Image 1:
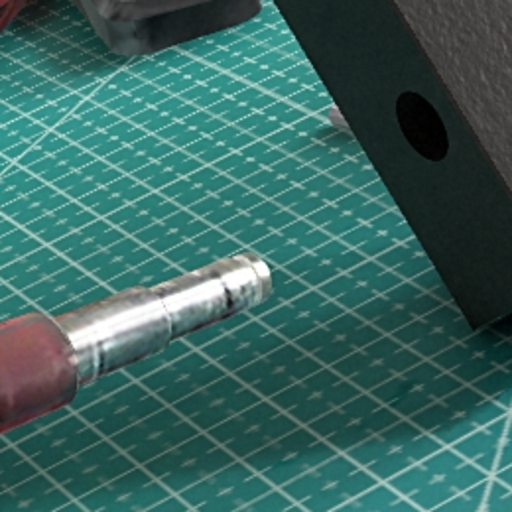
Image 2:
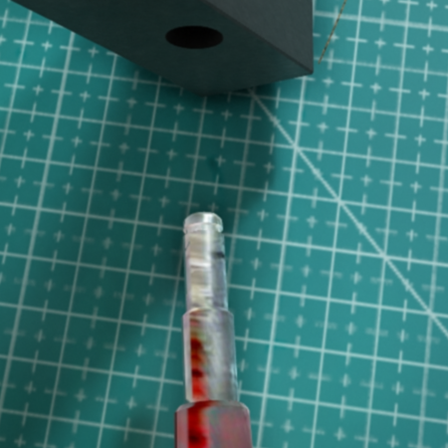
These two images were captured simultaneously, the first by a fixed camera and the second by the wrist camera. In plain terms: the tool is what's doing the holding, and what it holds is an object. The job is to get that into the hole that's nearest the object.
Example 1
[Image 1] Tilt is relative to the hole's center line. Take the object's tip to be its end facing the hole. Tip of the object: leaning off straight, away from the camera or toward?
Away
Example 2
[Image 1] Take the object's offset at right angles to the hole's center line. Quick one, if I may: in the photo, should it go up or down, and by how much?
Up, 6.0 mm
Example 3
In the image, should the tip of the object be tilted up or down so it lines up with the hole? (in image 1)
up
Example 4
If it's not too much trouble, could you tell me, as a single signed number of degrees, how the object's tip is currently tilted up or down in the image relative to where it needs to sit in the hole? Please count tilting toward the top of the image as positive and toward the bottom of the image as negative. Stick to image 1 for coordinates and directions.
-7°
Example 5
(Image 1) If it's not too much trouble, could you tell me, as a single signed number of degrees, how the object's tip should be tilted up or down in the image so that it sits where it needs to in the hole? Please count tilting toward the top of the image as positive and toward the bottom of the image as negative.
+7°
